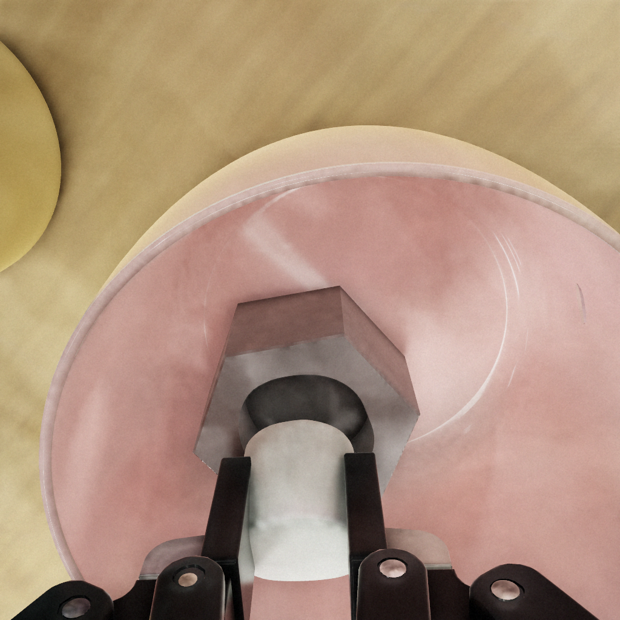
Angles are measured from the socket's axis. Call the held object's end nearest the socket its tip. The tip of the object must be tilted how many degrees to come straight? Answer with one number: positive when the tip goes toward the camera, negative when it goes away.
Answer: -19°
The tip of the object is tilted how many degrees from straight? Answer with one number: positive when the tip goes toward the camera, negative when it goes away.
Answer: +19°
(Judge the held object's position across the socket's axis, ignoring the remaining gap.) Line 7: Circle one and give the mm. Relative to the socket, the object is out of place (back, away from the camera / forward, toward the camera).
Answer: Back, away from the camera, 2 mm
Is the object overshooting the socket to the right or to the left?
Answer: left
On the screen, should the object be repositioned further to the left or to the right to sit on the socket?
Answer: It should be repositioned further to the right.
